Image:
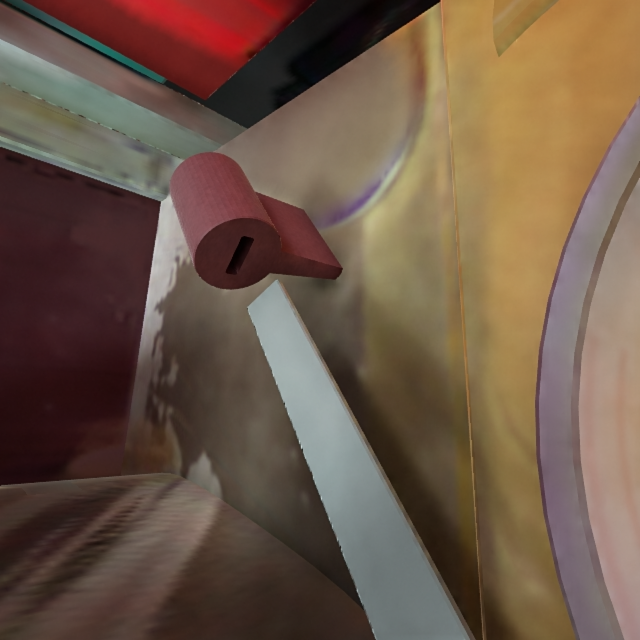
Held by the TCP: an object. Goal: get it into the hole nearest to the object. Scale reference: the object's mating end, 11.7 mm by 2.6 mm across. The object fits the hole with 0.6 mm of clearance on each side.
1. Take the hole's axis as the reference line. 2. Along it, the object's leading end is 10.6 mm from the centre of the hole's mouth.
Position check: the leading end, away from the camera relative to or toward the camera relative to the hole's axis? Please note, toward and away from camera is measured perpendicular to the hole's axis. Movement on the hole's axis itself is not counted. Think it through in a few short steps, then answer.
Leading end at [264, 295], hole at [239, 256]
Gap along the axis ≈ 10.6 mm
Pushed straight in, it lands at [252, 270]
Its miss has a component of 18.6 px away from the camera
Scale that way ≈ 2.71 px/mm
Offset = 18.6 / 2.71 = 6.9 mm
Answer: Away
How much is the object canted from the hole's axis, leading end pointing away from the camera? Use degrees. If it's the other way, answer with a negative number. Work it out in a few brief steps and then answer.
If it were straight, the object would be seen about 47° from end-on
It's seen about 36° from end-on
Its rear end leans 47 - 36 = 11° toward the camera, so its leading end points away from the camera
Answer: 11
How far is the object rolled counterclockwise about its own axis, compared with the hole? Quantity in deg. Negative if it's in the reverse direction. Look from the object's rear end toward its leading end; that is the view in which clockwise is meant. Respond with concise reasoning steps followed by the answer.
Across its leading end, its midline runs from [249, 309] to [279, 280]
Matched to the hole, that would run from [256, 312] to [272, 277]
So it's rolled about 24° clockwise
Answer: -24
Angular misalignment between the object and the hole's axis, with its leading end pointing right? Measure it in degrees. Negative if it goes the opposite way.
0
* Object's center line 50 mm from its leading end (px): [330, 439]
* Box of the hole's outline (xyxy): [224, 235, 254, 275]
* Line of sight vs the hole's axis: 41°
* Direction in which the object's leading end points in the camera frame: [-0.34, -0.57, 0.75]
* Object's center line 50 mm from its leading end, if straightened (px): [341, 461]
